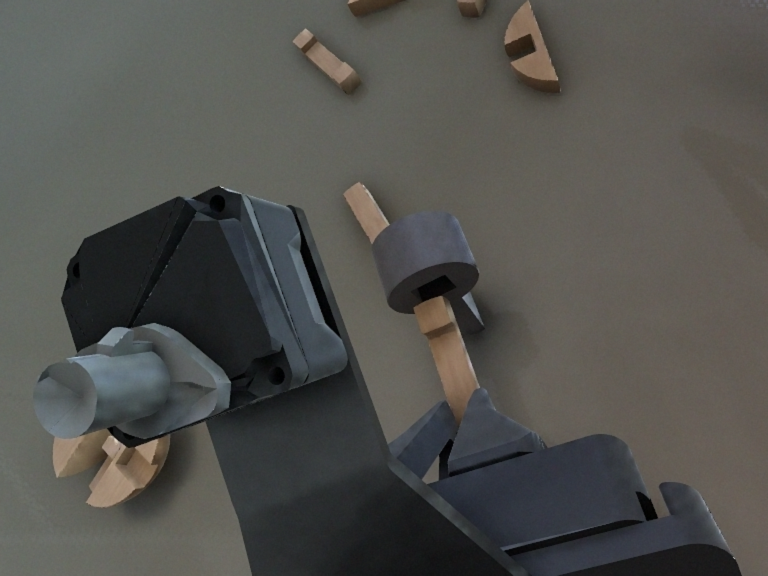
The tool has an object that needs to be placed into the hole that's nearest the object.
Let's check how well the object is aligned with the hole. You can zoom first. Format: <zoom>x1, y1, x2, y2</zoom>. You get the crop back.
<zoom>350, 270, 540, 460</zoom>
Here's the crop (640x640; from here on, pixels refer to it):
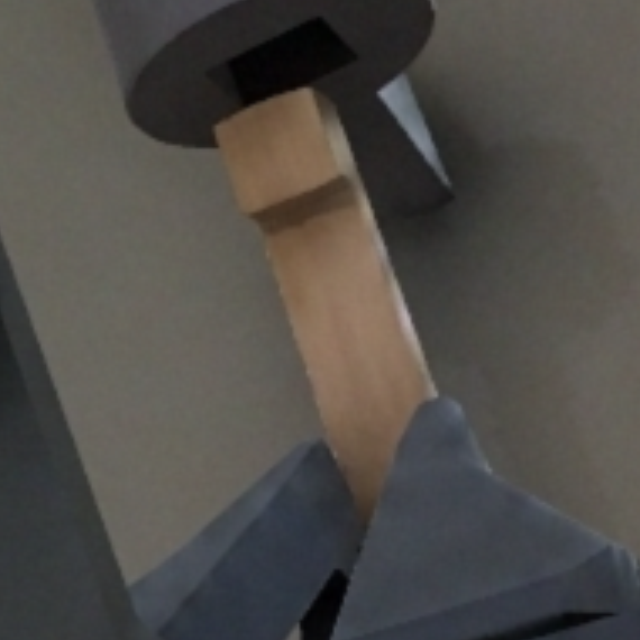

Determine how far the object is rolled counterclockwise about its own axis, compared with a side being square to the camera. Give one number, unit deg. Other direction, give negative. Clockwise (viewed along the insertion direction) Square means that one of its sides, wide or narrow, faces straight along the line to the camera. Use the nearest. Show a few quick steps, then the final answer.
Across its leading end, its midline runs from (223, 125) to (318, 85)
Square to the camera, that would run from (220, 122) to (320, 88)
So it's rolled about 12° counterclockwise
Answer: 12

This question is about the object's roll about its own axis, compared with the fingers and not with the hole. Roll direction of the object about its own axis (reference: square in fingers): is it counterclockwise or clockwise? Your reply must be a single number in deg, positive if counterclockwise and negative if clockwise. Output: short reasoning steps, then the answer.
Across its leading end, its midline runs from (223, 125) to (318, 85)
Square in the fingers, that would run from (223, 125) to (318, 85)
So it's rolled about 0°
Answer: 0

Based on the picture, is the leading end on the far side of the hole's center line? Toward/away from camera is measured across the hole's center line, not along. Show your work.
Leading end at (270, 105), hole at (282, 65)
Gap along the axis ≈ 2.0 mm
Pushed straight in, it lands at (264, 89)
Its miss has a component of 16.3 px away from the camera
Scale that way ≈ 4.2 px/mm
Offset = 16.3 / 4.2 = 3.9 mm
Answer: Yes

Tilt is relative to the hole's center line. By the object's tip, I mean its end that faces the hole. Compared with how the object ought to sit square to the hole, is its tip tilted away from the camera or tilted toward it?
Toward it

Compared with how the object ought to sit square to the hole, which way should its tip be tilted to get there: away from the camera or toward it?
Away from the camera

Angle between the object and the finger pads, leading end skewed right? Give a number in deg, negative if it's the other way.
-2
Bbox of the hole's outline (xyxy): [201, 15, 360, 112]
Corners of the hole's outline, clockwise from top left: (201, 72), (320, 15), (360, 58), (247, 112)
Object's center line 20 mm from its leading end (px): (330, 279)
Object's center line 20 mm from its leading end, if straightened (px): (331, 271)
